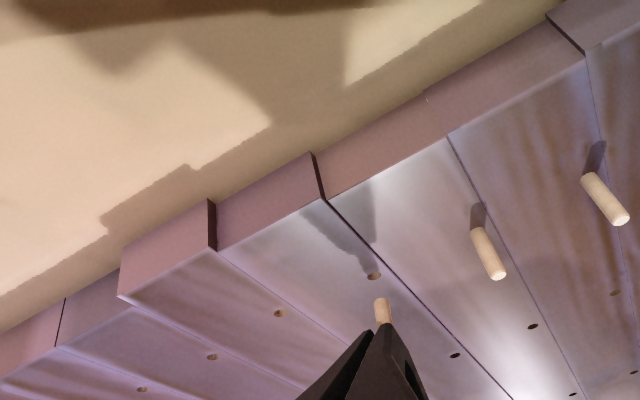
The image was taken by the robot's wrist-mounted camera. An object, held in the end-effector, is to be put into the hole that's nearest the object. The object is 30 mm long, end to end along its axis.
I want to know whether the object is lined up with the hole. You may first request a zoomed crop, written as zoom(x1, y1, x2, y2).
zoom(320, 250, 420, 350)
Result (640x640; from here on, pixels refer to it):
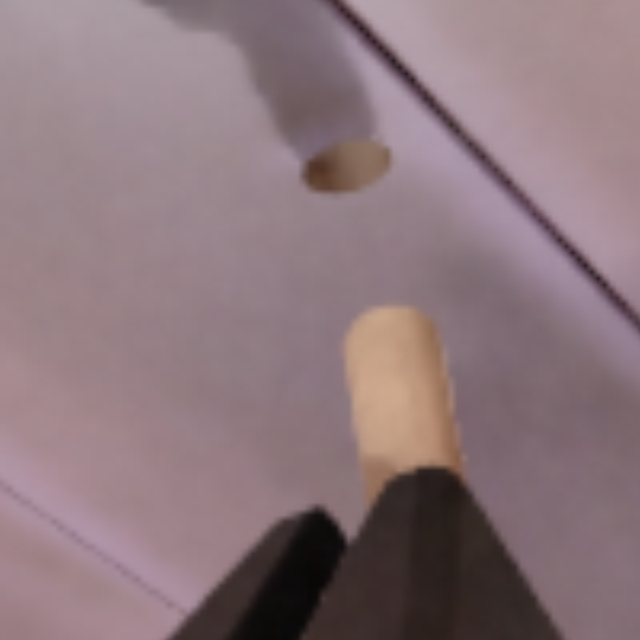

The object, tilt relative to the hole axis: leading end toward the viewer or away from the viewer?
away

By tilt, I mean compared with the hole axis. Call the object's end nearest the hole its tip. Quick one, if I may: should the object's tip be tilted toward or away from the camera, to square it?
Toward

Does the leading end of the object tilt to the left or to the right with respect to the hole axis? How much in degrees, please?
right, 6°

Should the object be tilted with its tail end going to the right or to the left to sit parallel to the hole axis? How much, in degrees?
right, 6°

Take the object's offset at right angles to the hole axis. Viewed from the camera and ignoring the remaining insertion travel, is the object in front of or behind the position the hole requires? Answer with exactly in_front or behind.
behind

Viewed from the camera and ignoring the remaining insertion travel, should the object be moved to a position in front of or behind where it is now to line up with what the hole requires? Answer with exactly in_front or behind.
in_front

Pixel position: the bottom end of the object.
(390, 331)

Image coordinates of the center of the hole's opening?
(347, 167)

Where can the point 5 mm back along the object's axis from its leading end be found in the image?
(401, 400)

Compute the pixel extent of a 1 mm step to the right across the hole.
17.0

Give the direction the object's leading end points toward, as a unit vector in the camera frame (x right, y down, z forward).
[-0.03, -0.62, 0.79]

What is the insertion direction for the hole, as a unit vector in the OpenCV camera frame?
[-0.17, -0.71, 0.68]

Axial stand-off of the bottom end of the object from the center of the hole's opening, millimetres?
9.2 mm

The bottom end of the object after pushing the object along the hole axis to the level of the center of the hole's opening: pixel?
(351, 200)

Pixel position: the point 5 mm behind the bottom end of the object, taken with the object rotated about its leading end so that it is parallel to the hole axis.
(412, 406)

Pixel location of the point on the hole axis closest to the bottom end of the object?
(386, 299)
